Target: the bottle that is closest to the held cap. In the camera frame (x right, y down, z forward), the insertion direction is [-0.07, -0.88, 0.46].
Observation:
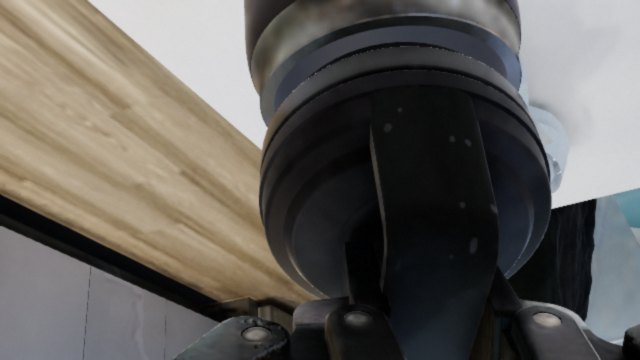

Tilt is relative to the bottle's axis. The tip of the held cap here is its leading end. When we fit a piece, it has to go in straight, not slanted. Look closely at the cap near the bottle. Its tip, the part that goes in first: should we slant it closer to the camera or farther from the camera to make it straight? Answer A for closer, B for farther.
A

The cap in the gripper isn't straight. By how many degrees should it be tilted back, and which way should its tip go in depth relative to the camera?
21°, tip toward the camera

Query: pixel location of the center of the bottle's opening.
(389, 102)

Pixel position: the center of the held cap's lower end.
(394, 146)

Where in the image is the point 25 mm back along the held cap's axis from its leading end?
(403, 205)

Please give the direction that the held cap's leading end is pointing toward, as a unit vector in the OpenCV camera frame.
[-0.02, -0.67, 0.74]

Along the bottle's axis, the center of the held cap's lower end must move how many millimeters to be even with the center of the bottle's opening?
15.0 mm

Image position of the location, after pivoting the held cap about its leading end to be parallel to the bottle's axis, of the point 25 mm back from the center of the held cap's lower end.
(405, 224)

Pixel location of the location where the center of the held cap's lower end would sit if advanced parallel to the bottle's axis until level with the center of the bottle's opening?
(388, 103)
